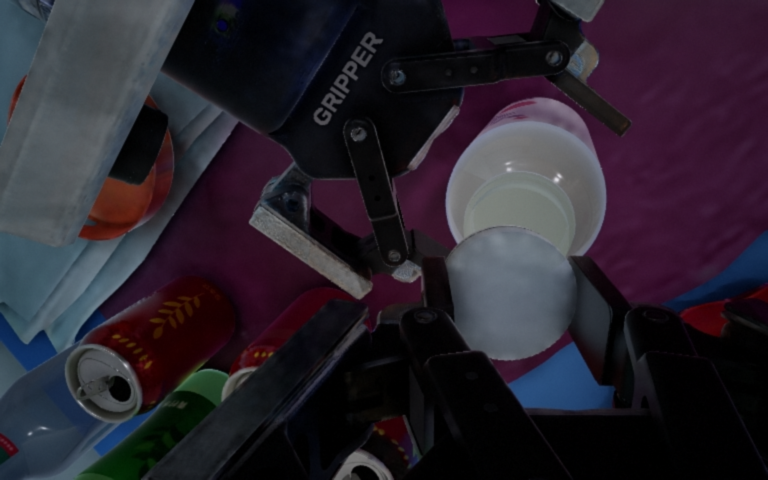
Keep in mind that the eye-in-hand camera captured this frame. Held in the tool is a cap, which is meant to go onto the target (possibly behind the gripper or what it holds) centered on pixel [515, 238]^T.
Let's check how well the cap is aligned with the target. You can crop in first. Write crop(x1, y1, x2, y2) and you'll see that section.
crop(420, 170, 650, 400)
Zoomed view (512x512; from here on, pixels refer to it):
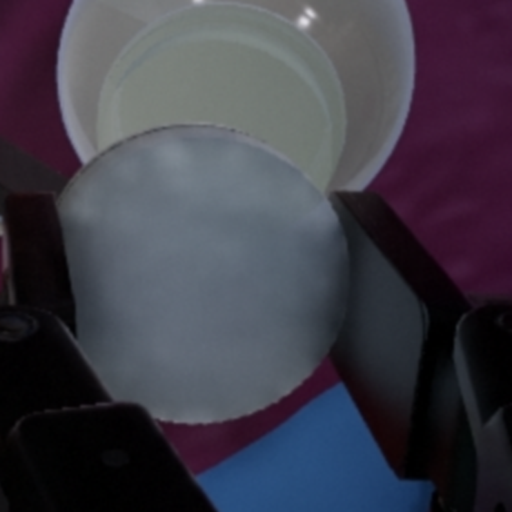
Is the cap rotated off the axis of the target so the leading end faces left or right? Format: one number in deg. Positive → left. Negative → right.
11
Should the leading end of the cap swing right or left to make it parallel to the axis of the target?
right
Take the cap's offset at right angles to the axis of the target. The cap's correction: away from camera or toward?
Toward the camera.
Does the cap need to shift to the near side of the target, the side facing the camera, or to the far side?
near
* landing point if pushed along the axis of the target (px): (195, 202)
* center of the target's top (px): (212, 152)
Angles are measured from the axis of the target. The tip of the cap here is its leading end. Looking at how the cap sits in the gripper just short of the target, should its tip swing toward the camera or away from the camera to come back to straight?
Its tip should swing 7° toward the camera.
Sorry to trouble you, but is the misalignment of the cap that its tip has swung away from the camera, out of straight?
Yes
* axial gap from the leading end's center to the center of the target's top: 23.5 mm
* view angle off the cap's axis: 19 degrees
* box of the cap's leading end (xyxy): [42, 121, 331, 394]
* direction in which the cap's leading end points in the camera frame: [0.06, -0.21, 0.97]
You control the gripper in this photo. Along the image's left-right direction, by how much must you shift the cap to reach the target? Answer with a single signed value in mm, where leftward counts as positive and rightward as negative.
-1.1 mm
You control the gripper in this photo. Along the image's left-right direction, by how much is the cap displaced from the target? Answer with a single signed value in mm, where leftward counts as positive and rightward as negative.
+1.1 mm
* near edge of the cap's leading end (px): (205, 121)
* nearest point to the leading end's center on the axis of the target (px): (203, 206)
